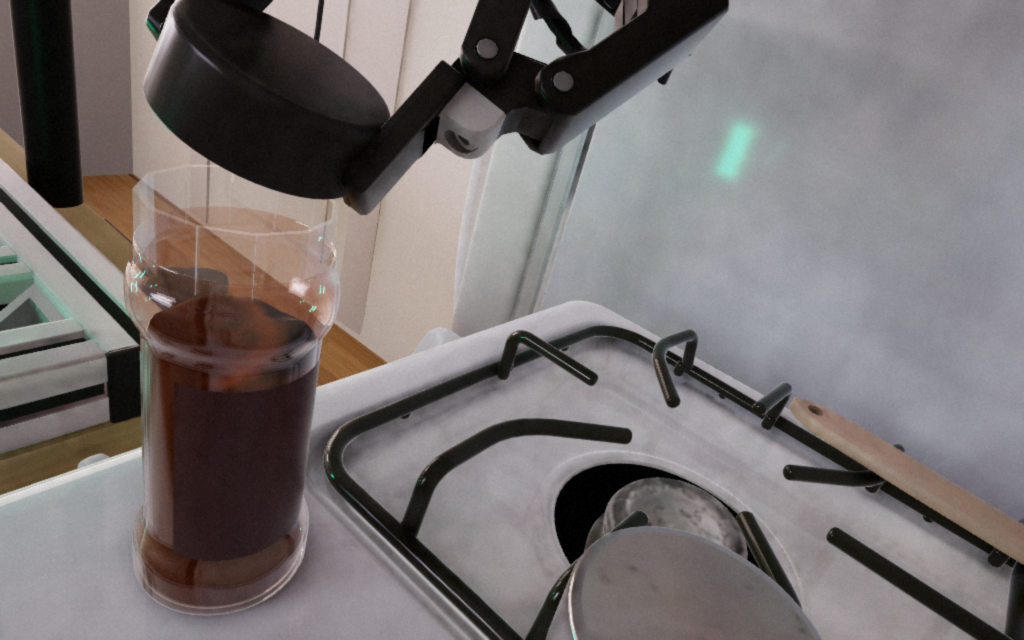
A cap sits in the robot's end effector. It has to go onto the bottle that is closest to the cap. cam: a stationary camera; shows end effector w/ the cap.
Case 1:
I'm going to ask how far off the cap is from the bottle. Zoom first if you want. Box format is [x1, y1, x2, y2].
[70, 0, 450, 380]
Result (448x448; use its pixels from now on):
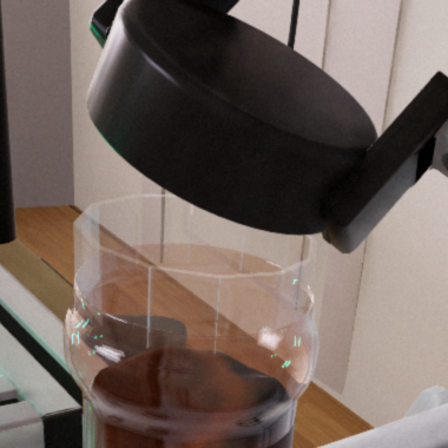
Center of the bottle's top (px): (204, 231)
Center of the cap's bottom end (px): (224, 155)
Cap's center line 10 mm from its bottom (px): (244, 112)
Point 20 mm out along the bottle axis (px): (210, 128)
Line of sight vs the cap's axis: 66°
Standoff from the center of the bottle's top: 13 mm
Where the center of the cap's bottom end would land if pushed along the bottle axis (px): (220, 218)
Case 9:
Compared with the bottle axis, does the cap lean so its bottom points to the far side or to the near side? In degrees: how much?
Far side, 11°
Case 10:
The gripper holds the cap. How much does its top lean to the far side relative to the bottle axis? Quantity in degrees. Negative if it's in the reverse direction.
-11
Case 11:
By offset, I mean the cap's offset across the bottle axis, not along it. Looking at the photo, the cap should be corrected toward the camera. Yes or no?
Yes
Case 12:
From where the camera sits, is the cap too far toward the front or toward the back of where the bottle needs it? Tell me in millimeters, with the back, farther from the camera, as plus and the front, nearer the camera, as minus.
+9 mm
